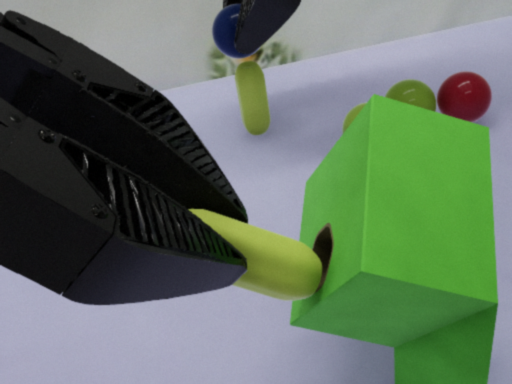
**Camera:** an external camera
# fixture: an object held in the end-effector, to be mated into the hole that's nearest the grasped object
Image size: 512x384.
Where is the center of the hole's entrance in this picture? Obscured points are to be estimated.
(319, 258)

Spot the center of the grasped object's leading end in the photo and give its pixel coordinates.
(313, 278)

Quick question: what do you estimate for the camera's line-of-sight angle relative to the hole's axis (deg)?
73°

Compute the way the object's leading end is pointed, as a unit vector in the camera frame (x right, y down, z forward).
[0.91, 0.32, 0.25]

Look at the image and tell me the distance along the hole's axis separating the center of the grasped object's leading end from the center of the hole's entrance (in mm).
1.7 mm

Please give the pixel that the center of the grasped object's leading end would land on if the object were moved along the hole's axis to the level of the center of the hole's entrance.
(318, 279)

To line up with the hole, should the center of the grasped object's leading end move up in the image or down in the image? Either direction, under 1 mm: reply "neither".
up

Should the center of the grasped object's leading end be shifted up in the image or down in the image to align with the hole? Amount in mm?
up, 7.0 mm

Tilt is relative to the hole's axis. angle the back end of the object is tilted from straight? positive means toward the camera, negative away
+5°

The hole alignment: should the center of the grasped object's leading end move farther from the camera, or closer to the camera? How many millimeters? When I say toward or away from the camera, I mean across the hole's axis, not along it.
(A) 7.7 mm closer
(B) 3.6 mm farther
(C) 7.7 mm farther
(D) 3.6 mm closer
B

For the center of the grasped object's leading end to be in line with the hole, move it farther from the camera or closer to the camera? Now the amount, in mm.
farther, 3.6 mm

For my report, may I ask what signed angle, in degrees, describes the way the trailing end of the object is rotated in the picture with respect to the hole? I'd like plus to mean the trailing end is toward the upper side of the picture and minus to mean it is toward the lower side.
+5°
